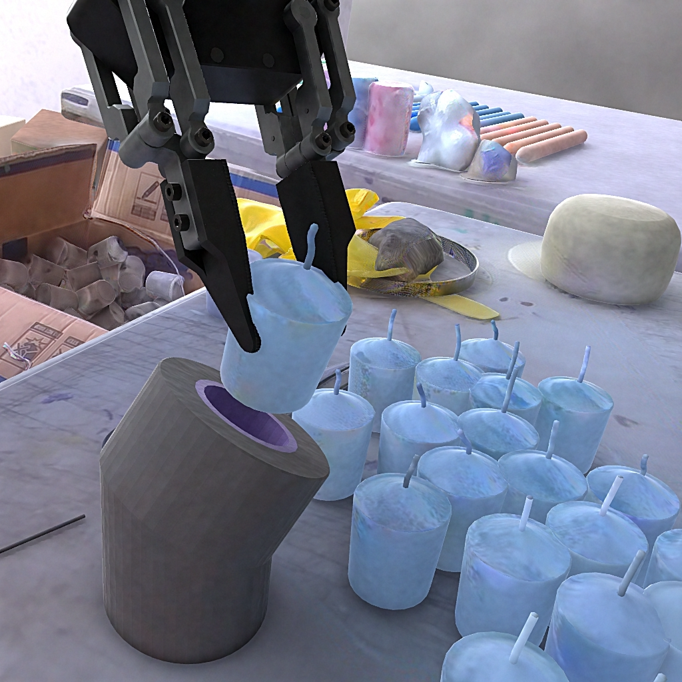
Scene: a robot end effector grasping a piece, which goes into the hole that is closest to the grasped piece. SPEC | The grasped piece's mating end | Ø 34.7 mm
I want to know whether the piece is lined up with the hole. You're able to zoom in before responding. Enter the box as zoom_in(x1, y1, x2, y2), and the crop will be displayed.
zoom_in(80, 140, 470, 530)
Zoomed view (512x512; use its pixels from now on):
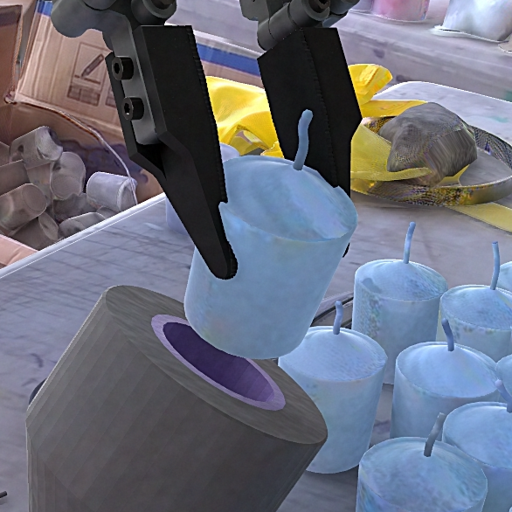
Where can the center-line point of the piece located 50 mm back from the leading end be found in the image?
[296, 163]
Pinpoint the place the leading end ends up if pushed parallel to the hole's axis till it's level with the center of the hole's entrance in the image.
[216, 360]
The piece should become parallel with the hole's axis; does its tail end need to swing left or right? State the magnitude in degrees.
Right, 12°
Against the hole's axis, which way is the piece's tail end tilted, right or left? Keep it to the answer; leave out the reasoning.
Left
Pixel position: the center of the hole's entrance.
[219, 361]
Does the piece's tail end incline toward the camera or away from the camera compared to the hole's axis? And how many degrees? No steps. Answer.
Toward, 26°
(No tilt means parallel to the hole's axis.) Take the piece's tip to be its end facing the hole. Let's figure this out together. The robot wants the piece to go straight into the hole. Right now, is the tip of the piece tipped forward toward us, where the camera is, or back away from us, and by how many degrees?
Back away from us, 26 degrees.
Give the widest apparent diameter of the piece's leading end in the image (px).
125 px
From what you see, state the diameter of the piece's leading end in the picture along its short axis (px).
76 px
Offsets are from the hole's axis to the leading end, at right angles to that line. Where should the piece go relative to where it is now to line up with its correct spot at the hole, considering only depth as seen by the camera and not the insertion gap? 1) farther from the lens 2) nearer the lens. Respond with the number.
1
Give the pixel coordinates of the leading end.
[244, 320]
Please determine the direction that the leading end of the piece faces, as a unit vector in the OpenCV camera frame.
[-0.30, 0.78, 0.55]
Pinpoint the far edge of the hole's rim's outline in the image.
[229, 346]
